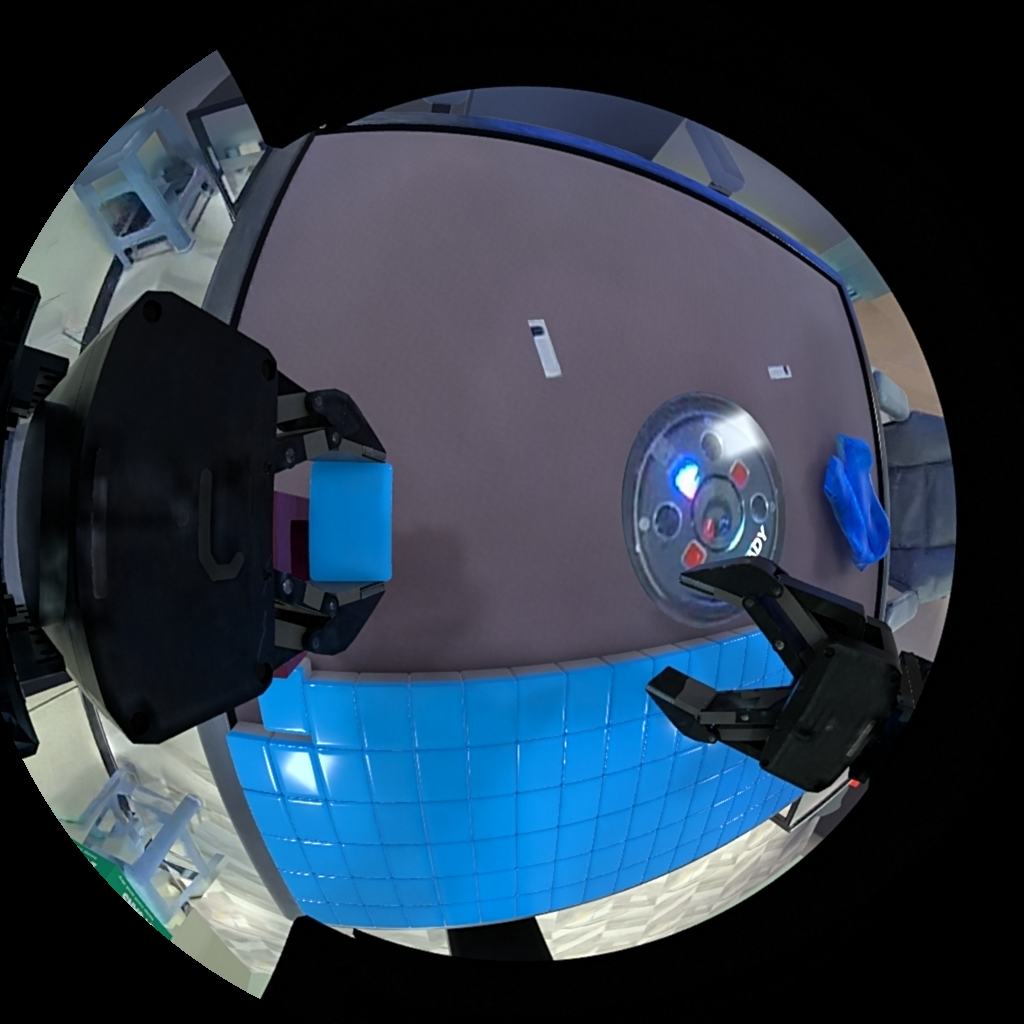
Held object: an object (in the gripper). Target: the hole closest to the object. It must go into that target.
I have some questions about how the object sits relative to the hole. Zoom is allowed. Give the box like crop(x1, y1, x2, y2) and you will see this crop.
crop(180, 330, 550, 700)
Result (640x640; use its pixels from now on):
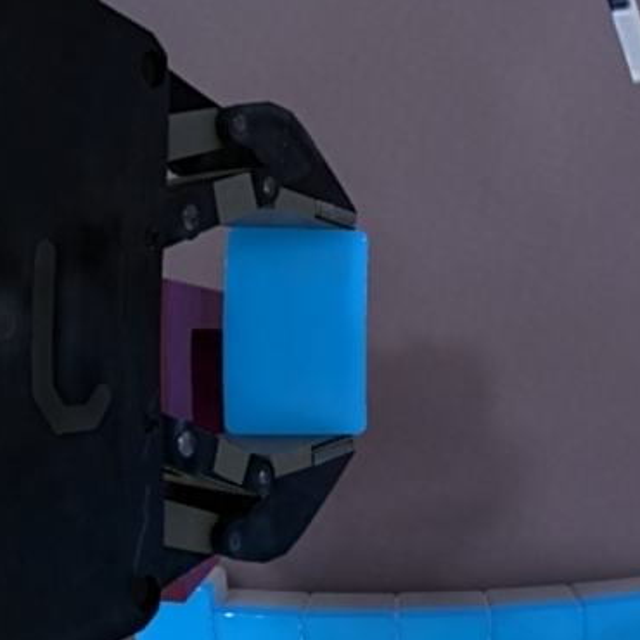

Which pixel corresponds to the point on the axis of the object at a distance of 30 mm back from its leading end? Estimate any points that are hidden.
(340, 332)

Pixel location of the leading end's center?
(231, 330)

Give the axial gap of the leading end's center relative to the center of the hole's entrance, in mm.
7.0 mm

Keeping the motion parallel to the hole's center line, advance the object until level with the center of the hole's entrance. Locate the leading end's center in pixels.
(207, 330)

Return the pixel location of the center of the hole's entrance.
(210, 427)

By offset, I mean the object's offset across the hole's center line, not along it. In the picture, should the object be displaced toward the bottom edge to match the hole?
Yes

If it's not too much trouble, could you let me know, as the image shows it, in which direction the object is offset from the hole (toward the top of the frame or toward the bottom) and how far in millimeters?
Toward the top of the frame, 26.0 mm

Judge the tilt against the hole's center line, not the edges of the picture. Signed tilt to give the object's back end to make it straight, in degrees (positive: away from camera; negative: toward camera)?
-7°

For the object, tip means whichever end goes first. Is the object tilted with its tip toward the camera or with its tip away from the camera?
It's tilted 7° with its tip toward the camera.

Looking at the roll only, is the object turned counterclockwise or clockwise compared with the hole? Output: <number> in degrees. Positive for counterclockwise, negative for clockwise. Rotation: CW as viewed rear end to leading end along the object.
0

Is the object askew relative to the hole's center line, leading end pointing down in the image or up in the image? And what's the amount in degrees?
0°

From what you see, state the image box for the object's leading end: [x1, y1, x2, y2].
[224, 227, 241, 433]
